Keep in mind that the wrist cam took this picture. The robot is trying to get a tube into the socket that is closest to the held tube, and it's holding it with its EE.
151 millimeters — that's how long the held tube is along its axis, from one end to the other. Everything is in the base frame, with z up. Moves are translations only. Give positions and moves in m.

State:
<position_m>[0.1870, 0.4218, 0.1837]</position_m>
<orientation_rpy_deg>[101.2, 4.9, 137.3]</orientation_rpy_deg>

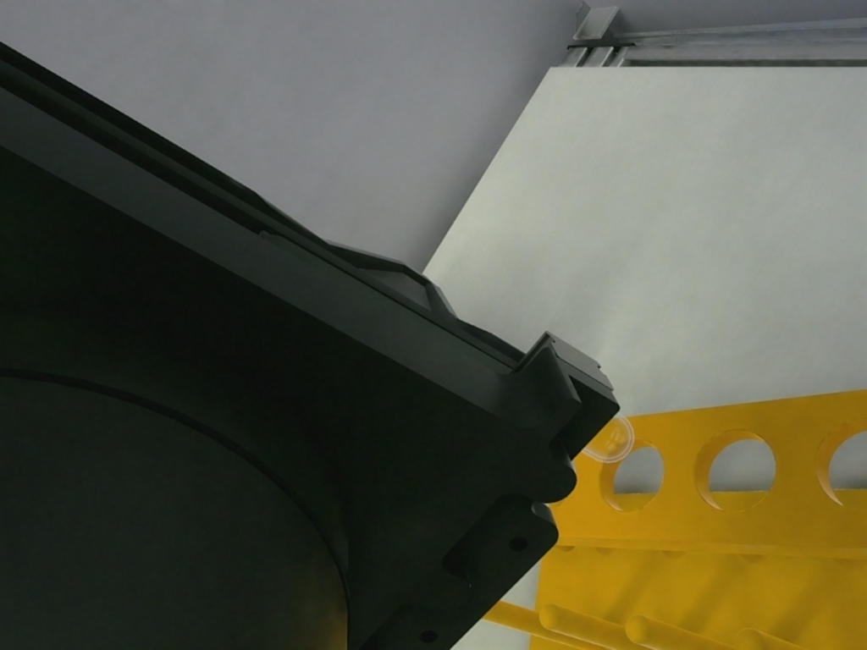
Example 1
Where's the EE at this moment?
[0.1870, 0.4218, 0.1837]
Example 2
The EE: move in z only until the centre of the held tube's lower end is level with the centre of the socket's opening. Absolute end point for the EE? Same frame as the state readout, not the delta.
[0.1870, 0.4218, 0.1739]
